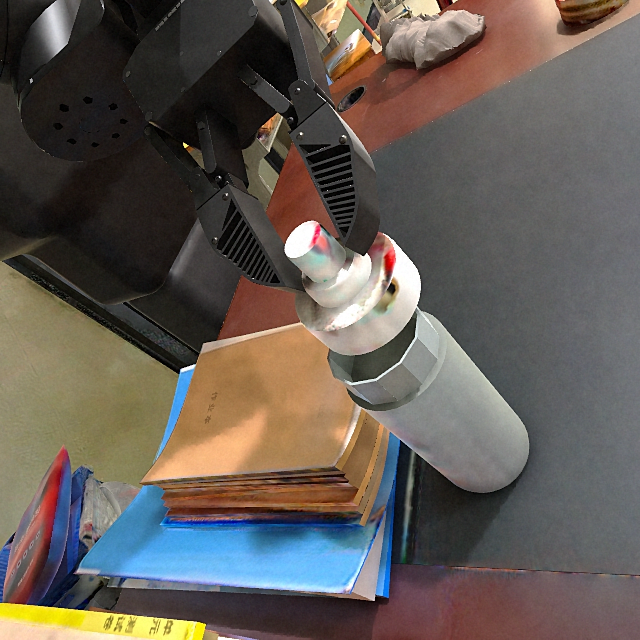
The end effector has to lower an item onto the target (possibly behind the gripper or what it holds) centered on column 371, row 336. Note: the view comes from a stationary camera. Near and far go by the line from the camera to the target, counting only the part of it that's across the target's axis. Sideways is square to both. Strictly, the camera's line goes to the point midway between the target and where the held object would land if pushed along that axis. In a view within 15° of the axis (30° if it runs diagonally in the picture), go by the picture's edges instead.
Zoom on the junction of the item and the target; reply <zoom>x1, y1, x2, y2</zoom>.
<zoom>250, 200, 510, 460</zoom>
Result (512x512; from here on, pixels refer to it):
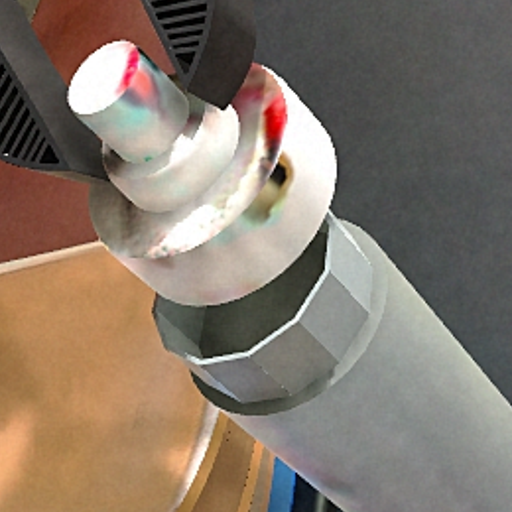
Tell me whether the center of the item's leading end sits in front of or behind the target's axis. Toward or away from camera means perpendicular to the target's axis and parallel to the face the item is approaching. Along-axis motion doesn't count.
behind
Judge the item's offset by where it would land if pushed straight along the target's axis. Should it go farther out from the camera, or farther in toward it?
Farther in toward the camera, 15 mm.
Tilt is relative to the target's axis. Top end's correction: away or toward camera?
away
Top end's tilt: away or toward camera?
toward
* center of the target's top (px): [238, 269]
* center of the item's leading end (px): [228, 200]
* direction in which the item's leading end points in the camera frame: [0.58, 0.48, 0.66]
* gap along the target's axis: 7 mm
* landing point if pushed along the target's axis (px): [242, 215]
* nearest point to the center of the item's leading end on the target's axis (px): [224, 254]
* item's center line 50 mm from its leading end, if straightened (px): [111, 76]
